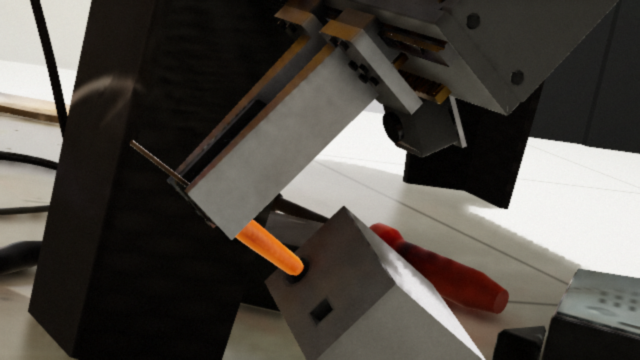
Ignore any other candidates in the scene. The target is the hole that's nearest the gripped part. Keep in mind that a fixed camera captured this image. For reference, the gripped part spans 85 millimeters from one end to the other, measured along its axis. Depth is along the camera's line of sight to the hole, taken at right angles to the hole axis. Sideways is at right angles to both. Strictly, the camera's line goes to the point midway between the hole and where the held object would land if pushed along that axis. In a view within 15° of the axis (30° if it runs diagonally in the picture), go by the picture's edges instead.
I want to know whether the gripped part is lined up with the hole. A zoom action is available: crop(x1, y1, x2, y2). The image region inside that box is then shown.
crop(240, 220, 350, 330)
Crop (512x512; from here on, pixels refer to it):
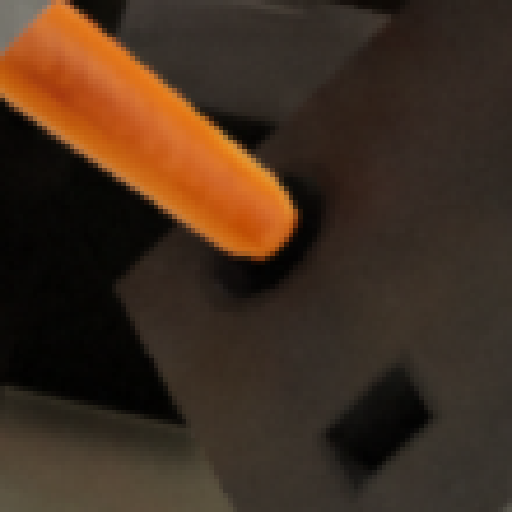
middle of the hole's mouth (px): [268, 236]
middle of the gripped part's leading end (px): [273, 232]
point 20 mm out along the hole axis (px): [107, 102]
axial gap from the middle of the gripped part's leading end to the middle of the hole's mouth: 3 mm
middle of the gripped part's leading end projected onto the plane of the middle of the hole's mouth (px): [293, 248]
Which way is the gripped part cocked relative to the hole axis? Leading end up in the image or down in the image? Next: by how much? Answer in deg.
up, 2°
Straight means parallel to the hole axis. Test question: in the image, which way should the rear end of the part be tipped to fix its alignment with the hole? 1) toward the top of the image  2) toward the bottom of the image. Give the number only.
1
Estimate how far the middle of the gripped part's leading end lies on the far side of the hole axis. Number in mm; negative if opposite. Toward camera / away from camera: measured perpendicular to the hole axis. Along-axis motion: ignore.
-4
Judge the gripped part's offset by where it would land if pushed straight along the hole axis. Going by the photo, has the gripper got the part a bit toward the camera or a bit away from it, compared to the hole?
A bit toward the camera, 4 mm.
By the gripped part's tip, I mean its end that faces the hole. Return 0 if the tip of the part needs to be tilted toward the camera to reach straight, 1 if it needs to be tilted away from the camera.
1
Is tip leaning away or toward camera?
toward
